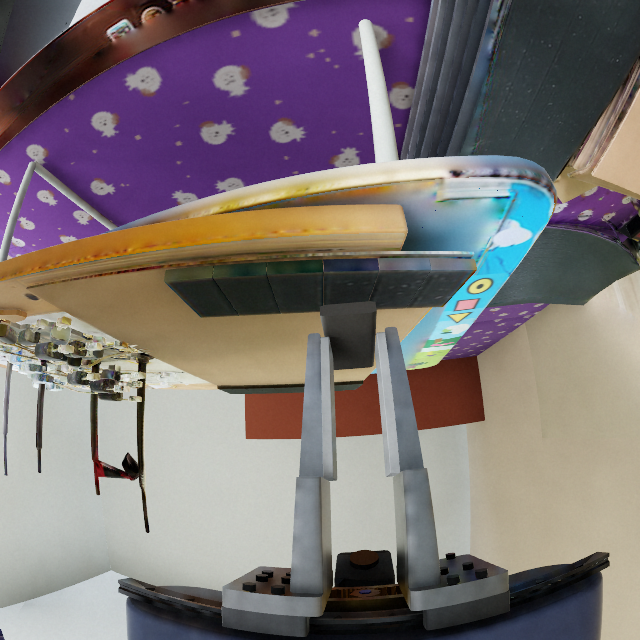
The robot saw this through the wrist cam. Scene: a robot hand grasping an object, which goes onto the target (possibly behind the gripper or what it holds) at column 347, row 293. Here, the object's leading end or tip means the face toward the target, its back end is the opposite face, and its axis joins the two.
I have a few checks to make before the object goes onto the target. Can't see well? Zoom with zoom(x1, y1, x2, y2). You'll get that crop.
zoom(280, 210, 420, 350)
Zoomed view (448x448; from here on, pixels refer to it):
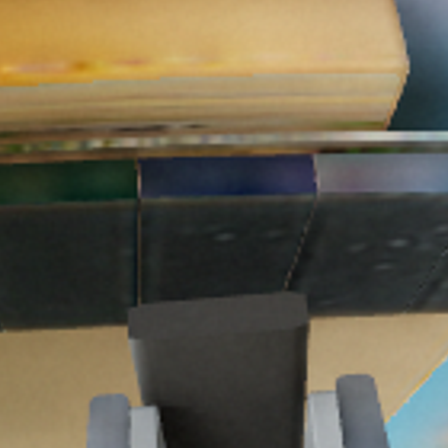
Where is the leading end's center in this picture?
[224, 400]
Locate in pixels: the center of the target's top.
[215, 268]
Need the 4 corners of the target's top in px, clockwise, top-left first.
[137, 196], [320, 190], [273, 321], [136, 327]
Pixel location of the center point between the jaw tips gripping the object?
[234, 432]
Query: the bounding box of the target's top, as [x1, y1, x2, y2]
[136, 190, 320, 327]
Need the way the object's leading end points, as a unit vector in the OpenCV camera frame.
[-0.02, -0.83, 0.56]
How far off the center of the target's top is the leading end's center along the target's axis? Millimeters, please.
17 mm
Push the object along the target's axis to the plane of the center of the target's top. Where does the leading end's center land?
[213, 268]
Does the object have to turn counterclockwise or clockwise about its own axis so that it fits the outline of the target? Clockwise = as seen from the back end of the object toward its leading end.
Clockwise
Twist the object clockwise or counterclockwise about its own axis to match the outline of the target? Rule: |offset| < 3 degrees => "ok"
Clockwise
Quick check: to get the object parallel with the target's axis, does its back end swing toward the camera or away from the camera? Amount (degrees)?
Away, 15 degrees
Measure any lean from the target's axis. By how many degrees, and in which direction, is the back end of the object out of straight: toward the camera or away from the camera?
15°, toward the camera
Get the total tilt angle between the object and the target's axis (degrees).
15 degrees
